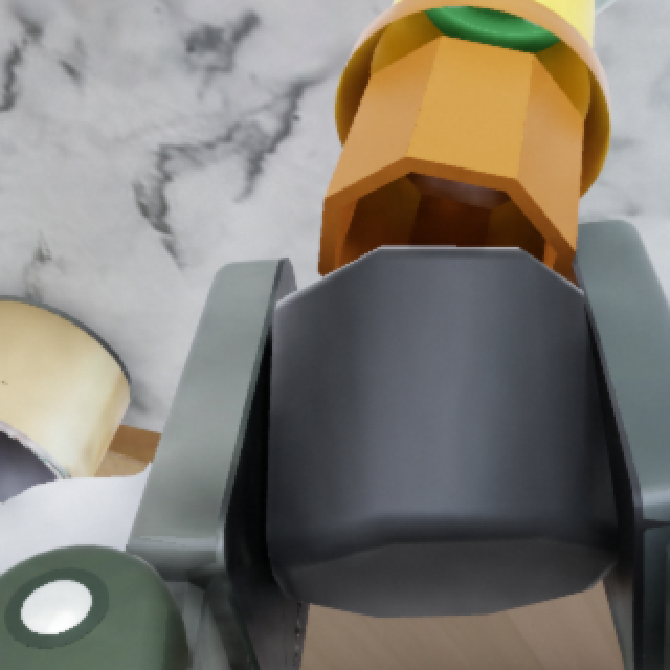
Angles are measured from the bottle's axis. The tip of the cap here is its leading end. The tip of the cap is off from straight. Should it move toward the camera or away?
away

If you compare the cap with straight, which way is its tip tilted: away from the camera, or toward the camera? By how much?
Toward the camera, 11.4 degrees

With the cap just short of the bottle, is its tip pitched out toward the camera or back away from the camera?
Out toward the camera

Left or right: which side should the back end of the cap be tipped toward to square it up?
Left

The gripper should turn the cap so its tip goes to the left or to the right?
So the tip goes to the right.

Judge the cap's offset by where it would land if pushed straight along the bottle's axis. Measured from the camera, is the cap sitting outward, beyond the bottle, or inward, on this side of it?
Outward

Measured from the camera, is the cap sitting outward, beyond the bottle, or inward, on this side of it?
Outward

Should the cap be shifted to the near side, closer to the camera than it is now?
Yes
